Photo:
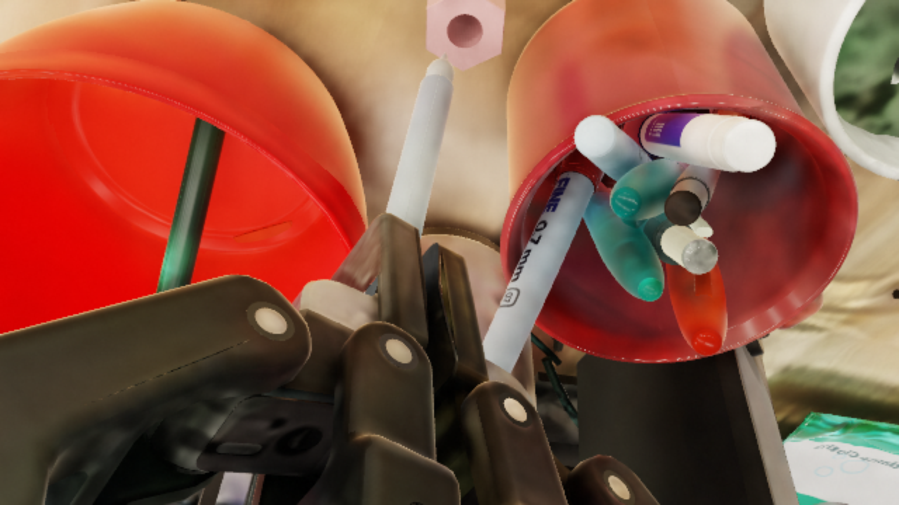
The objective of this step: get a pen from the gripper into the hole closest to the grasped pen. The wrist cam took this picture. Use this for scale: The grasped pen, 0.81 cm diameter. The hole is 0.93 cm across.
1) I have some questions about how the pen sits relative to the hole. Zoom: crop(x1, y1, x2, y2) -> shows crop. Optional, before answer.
crop(390, 0, 560, 170)
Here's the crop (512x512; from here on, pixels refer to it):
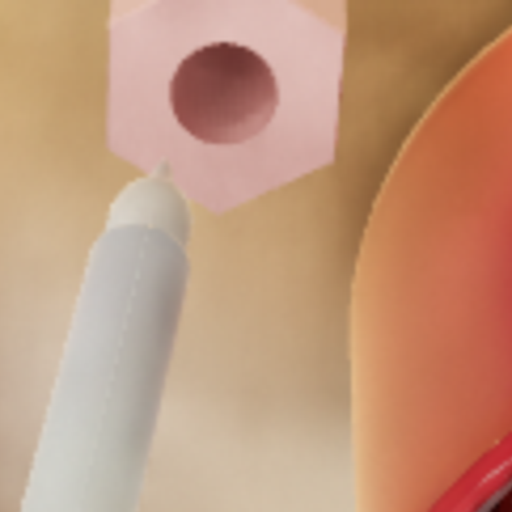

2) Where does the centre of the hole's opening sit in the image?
(224, 94)

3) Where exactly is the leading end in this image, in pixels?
(166, 159)

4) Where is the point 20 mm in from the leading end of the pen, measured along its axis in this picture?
(128, 314)

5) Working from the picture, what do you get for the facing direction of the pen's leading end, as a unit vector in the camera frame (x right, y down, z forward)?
[0.14, -0.76, 0.63]

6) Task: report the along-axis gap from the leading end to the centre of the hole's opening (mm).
9.1

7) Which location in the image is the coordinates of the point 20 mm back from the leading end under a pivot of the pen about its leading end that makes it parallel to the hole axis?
(155, 280)

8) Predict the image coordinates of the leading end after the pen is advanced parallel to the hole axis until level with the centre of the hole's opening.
(170, 110)

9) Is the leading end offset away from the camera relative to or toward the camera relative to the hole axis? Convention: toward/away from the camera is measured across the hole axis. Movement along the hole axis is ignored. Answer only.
away

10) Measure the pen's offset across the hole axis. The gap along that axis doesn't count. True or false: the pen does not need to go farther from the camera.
True

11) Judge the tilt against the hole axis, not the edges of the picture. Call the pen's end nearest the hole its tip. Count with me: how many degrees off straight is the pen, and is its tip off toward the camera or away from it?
10 degrees, toward the camera.

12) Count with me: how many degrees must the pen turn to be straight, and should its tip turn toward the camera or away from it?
10 degrees, away from the camera.

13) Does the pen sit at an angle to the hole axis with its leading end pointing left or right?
right

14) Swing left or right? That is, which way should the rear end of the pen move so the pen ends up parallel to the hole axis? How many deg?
6 degrees right
